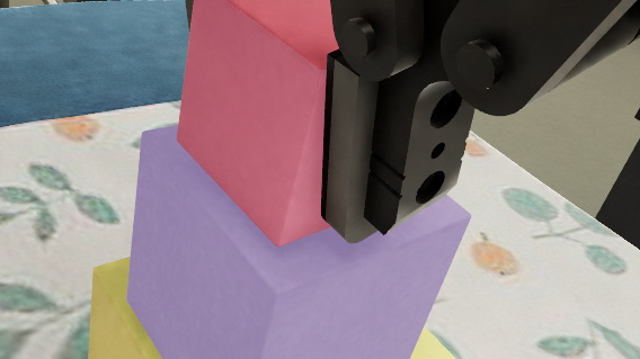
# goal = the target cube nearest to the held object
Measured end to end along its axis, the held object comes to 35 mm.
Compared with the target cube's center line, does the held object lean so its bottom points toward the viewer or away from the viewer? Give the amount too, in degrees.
0°
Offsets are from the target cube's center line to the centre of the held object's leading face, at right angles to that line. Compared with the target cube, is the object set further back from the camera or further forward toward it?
Further forward
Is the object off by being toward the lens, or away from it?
Toward the lens, 3.6 mm.
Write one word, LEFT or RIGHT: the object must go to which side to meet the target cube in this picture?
RIGHT
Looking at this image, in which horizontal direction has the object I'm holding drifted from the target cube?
To the left.
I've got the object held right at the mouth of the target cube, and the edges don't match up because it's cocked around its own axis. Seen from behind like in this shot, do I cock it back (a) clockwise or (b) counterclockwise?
a
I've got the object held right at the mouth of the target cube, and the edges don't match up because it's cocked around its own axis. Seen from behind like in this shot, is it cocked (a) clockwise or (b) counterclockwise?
b
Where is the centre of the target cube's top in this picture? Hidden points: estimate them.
(306,172)
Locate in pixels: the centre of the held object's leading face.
(294,168)
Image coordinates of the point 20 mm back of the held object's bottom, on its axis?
(315,81)
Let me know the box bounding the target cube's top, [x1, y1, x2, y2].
[139, 95, 474, 294]
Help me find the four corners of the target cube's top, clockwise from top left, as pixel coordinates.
(139,130), (325,95), (474,214), (275,294)
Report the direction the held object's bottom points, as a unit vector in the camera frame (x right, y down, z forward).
[-0.20, 0.83, 0.52]
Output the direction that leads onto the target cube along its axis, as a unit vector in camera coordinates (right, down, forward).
[-0.20, 0.84, 0.51]
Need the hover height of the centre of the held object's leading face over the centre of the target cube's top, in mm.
2.6
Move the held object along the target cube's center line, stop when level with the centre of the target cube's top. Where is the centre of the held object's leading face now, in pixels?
(291,179)
